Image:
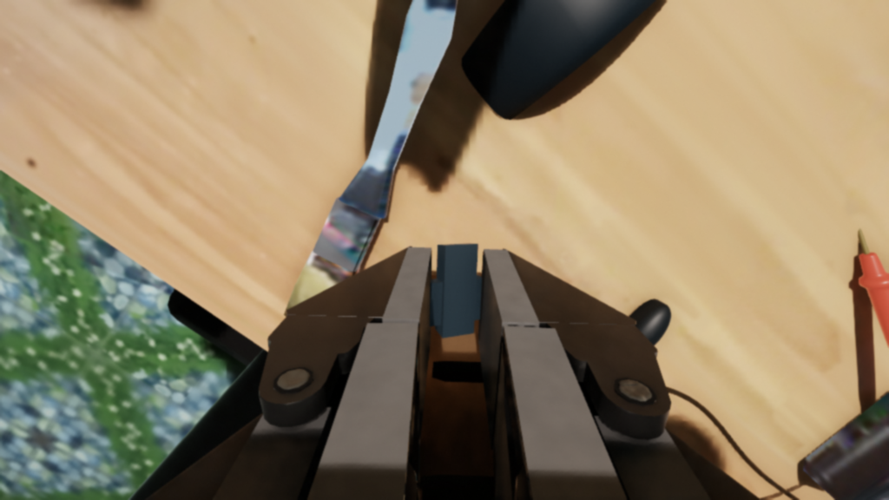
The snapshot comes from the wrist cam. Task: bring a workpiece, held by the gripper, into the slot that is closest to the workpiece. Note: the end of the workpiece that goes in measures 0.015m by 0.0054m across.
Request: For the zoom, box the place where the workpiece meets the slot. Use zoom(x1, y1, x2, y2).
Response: zoom(330, 200, 570, 440)
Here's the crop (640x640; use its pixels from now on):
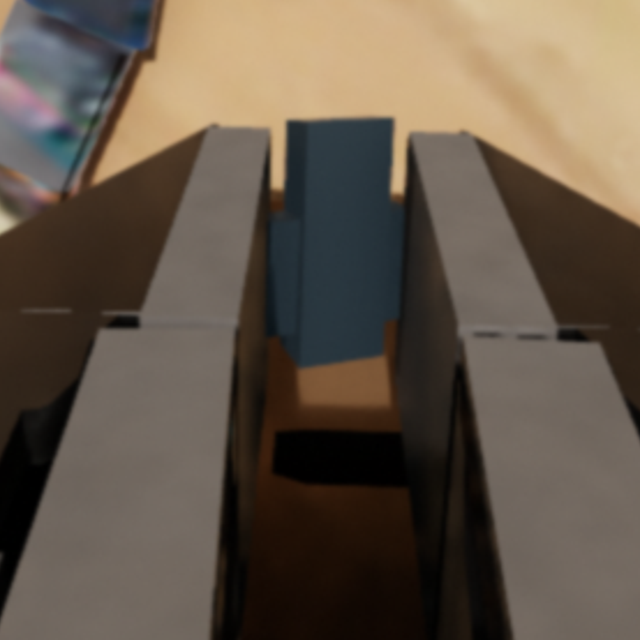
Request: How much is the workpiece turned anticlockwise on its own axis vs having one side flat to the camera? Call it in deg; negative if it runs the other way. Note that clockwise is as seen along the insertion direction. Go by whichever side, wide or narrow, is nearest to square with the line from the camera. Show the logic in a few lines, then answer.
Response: Across its leading end, its midline runs from (289, 358) to (371, 346)
Square to the camera, that would run from (286, 350) to (376, 354)
So it's rolled about 26° anticlockwise
Answer: 26
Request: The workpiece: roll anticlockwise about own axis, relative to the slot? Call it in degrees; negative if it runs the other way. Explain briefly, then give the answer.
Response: Across its leading end, its midline runs from (289, 358) to (371, 346)
Matched to the slot, that would run from (286, 350) to (376, 353)
So it's rolled about 25° anticlockwise
Answer: 25
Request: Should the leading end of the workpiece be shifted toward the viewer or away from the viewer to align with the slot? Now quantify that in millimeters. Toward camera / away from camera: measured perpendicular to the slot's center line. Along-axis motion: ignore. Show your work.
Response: Leading end at (331, 352), slot at (362, 457)
Gap along the axis ≈ 13.6 mm
Pushed straight in, it lands at (328, 467)
Its miss has a component of 11.5 px toward the viewer
Scale that way ≈ 5.98 px/mm
Offset = 11.5 / 5.98 = 1.9 mm
Answer: away, 1.9 mm
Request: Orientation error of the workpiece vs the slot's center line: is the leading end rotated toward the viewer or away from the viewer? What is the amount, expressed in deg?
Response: toward, 7°
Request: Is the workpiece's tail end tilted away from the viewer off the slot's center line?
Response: yes
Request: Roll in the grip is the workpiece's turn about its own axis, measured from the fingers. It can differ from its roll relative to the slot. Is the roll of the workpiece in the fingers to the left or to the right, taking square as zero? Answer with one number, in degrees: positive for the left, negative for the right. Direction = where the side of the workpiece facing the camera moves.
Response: -24
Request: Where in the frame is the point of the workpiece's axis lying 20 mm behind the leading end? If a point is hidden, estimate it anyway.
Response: (337, 156)
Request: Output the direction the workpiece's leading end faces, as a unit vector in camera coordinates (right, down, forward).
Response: [-0.02, 0.98, 0.18]
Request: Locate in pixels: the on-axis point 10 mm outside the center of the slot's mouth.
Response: (365, 374)
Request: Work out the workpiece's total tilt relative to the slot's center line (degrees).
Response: 7°
